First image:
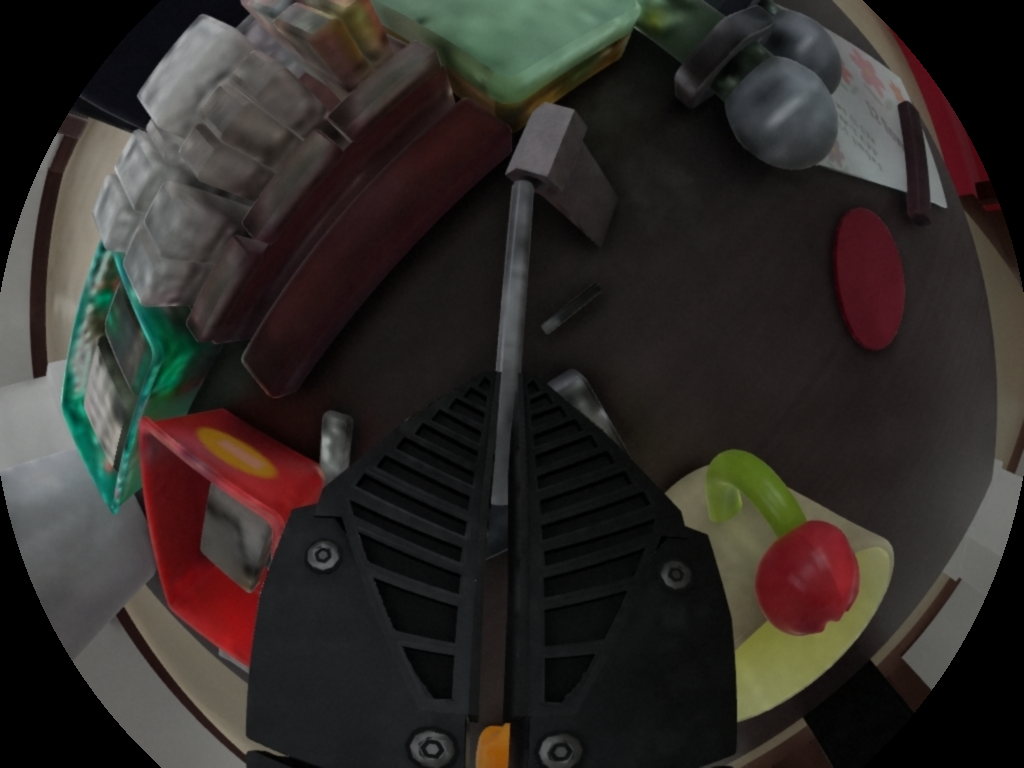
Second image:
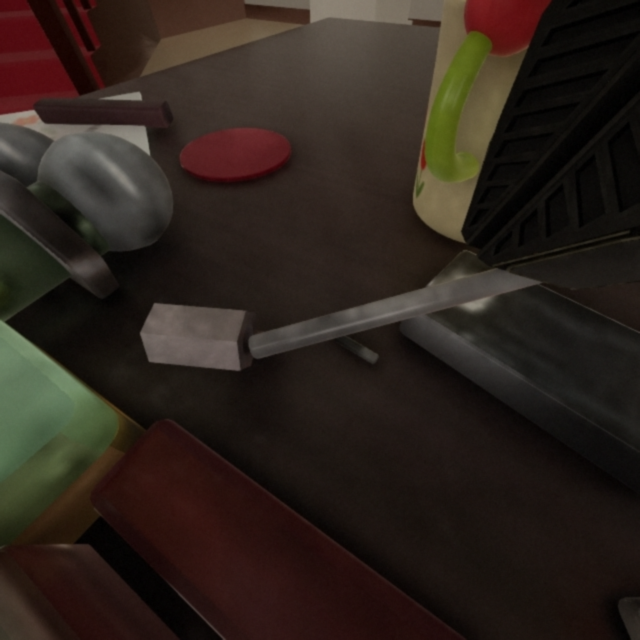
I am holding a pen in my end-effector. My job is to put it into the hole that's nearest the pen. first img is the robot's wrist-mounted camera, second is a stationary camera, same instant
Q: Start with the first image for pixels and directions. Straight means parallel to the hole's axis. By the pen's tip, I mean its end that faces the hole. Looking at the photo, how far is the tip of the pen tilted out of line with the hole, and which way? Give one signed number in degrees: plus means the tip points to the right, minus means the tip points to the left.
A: -14°
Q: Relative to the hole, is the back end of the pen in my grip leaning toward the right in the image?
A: Yes
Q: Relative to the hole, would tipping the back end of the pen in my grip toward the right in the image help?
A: No
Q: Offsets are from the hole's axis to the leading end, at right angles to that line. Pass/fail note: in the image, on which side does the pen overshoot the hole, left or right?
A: Left
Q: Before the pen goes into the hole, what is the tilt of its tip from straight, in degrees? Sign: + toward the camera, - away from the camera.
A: -15°
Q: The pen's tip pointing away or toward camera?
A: away
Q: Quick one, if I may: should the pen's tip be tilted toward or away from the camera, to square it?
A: Toward
